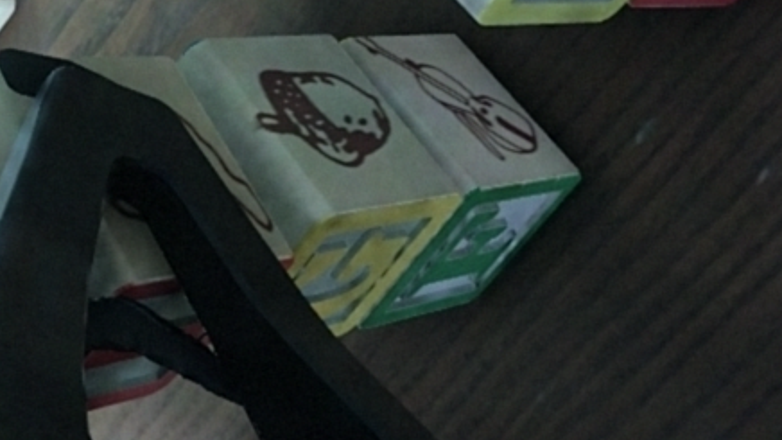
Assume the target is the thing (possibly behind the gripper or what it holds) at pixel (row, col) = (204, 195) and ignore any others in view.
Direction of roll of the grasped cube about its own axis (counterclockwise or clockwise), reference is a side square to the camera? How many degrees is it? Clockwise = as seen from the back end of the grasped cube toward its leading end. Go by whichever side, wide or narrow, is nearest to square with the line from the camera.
counterclockwise, 30 degrees
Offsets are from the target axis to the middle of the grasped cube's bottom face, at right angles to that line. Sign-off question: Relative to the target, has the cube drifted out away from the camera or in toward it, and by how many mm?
In toward the camera, 2 mm
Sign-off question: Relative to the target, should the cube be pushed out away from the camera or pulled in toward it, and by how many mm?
Out away from the camera, 2 mm
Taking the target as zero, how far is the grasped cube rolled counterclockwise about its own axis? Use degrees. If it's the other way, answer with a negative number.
-5
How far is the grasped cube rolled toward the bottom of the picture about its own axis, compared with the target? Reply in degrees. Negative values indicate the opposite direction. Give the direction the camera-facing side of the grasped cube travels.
5
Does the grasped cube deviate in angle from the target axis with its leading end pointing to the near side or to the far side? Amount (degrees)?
far side, 4 degrees
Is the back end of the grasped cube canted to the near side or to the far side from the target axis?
near side
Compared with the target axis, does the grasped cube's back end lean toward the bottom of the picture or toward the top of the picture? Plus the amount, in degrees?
up, 1 degree
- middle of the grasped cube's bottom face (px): [169, 224]
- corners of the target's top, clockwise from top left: [188, 39], [322, 221], [202, 372], [87, 189]
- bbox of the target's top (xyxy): [87, 39, 322, 372]
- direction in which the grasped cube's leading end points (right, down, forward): [0.68, 0.05, 0.73]
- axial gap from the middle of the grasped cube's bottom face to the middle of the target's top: 7 mm
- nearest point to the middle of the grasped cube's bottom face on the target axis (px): [158, 209]
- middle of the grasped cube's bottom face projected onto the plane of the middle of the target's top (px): [206, 218]
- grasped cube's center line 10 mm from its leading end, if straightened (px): [109, 233]
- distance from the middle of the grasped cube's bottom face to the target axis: 3 mm
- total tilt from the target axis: 4 degrees
